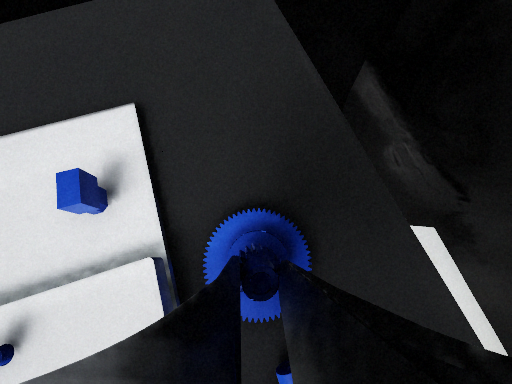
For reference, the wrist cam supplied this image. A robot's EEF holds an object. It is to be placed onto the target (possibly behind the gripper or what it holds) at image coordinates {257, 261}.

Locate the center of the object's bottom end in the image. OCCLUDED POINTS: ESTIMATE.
[255, 265]
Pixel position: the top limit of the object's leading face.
[256, 243]
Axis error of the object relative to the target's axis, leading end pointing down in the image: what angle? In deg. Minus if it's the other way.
-19
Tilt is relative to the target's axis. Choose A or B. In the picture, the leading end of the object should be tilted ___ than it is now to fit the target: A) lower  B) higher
A
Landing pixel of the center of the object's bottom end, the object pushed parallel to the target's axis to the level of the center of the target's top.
[255, 264]
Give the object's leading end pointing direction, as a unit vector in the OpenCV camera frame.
[-0.10, -0.04, 0.99]
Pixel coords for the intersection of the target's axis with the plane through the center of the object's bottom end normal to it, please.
[258, 262]
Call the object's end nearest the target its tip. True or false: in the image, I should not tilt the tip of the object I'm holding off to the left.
True
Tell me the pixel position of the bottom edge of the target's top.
[257, 296]
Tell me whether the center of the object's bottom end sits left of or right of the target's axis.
left
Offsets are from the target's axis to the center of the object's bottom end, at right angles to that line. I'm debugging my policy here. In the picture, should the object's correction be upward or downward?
Upward
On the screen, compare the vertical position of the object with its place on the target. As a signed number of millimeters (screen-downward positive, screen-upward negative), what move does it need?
-1.5 mm
